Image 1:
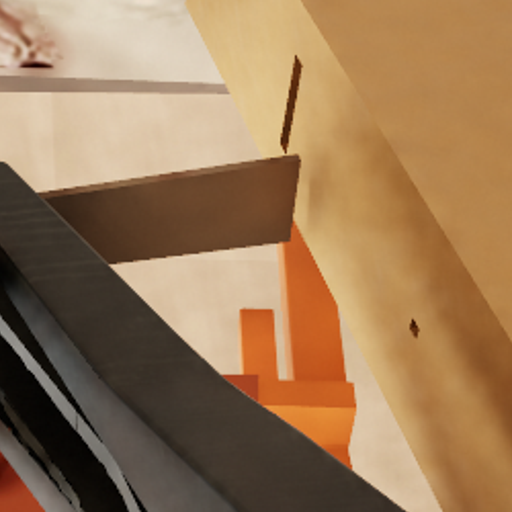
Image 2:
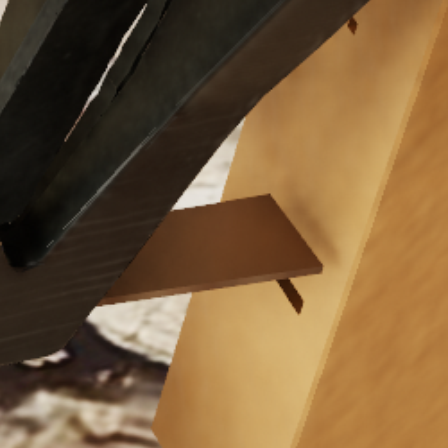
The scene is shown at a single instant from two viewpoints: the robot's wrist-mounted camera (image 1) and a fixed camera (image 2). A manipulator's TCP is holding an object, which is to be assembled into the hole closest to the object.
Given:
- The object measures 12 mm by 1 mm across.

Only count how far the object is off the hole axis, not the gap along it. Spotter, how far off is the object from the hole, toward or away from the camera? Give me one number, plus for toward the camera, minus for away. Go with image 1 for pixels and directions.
+3.5 mm
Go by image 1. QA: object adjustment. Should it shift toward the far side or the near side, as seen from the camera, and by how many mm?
Far side, 3.5 mm
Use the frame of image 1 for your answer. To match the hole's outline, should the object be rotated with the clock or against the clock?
with
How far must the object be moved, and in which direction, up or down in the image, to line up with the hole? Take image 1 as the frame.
10.1 mm up
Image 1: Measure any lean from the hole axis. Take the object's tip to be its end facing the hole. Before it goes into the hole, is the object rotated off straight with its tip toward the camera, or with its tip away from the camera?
It's rotated with its tip toward the camera.
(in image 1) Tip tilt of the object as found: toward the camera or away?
As found, the tip is tilted 2° toward the camera.
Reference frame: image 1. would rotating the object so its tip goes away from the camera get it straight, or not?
yes
